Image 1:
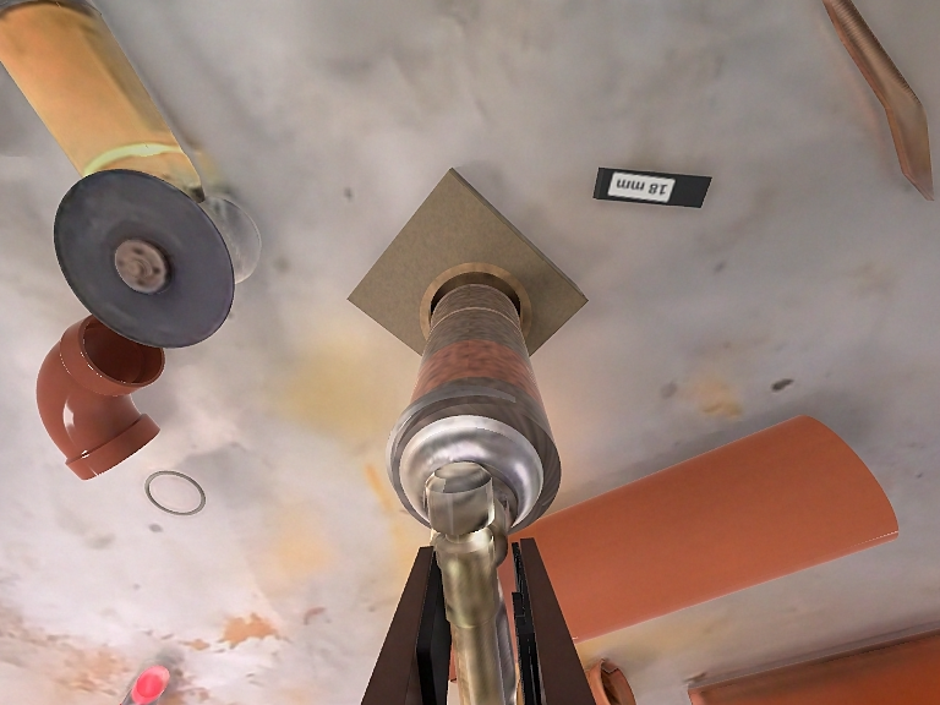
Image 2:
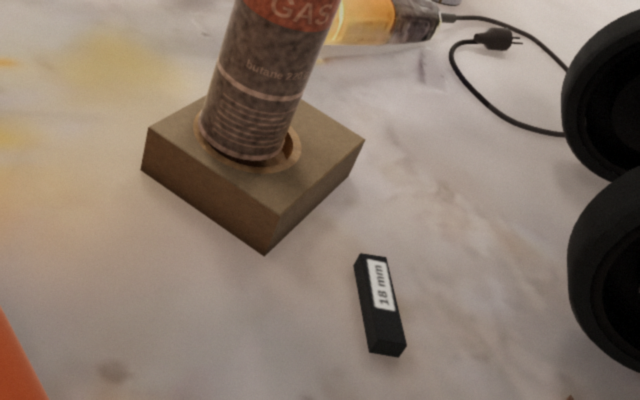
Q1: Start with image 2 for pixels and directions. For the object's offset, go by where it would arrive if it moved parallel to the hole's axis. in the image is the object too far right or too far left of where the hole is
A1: too far left
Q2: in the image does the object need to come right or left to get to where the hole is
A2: right
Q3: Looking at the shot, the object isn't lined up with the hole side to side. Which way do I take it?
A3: Right
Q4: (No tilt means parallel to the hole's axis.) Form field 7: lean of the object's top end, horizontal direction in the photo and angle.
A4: Right, 2°
